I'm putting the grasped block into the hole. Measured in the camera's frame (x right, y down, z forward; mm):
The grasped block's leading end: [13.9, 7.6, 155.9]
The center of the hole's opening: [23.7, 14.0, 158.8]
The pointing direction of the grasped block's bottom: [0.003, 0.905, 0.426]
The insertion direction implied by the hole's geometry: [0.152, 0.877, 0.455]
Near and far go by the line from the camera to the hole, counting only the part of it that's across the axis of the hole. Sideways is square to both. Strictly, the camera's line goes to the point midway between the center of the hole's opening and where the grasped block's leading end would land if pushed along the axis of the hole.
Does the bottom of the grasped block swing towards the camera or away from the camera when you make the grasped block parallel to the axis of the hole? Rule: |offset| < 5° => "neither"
neither
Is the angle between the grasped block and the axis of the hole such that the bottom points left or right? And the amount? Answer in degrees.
8° left
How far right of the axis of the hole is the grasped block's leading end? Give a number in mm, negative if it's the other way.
-8.6
